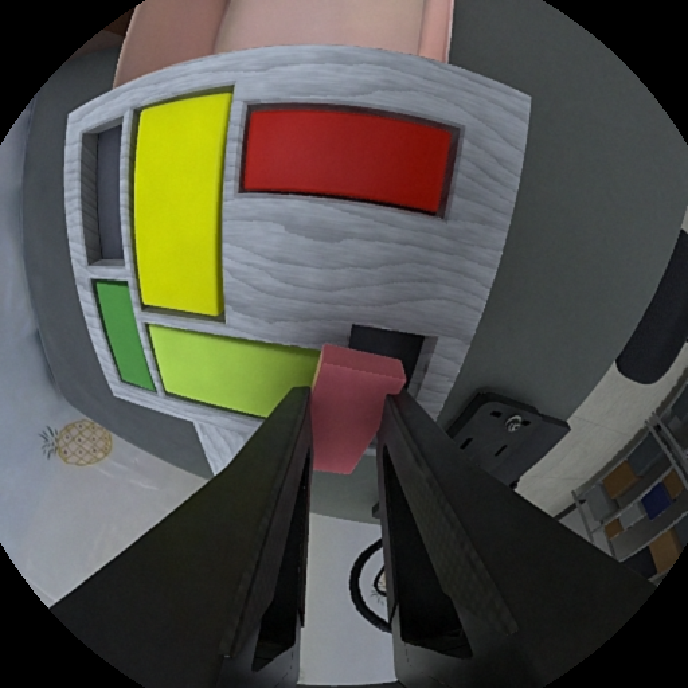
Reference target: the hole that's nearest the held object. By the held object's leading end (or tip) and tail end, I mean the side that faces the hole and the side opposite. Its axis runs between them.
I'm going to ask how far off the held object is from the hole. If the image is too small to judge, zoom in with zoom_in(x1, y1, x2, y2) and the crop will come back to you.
zoom_in(180, 260, 490, 570)
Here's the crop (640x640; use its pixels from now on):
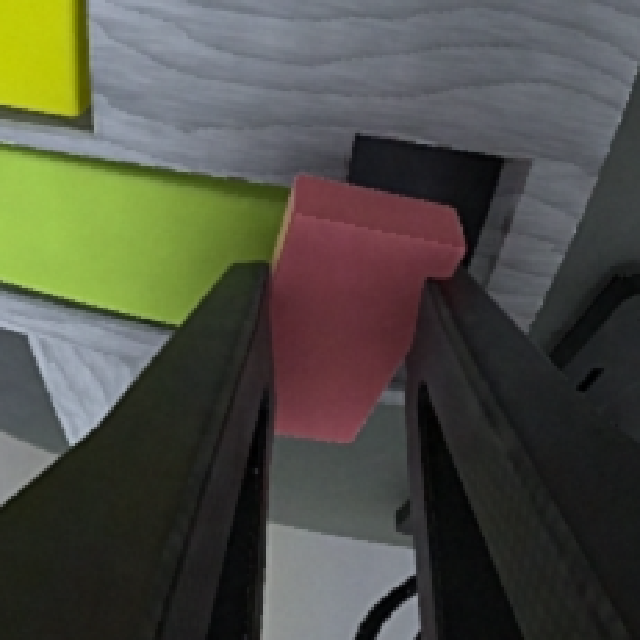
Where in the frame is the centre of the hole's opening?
(405, 289)
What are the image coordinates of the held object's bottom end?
(328, 314)
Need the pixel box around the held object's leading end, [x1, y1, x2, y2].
[235, 169, 457, 406]
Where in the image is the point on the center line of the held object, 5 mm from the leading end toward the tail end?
(329, 342)
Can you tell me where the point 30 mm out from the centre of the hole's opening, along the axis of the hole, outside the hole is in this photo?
(410, 480)
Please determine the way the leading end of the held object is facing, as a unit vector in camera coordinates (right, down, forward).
[-0.02, -0.56, 0.83]
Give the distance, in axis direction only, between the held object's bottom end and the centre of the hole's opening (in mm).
5 mm
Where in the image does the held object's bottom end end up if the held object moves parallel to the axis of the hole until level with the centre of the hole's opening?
(331, 287)
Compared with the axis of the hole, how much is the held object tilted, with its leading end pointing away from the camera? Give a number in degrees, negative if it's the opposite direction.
-3
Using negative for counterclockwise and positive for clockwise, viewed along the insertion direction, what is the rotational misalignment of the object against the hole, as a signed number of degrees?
+8°
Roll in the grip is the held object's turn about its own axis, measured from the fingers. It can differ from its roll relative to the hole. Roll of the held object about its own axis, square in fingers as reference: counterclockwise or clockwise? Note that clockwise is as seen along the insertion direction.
Clockwise
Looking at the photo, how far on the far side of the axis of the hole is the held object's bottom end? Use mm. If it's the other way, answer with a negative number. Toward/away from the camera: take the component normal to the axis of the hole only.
0
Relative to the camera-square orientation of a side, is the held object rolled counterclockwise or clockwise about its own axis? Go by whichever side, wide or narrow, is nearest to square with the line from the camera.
Clockwise
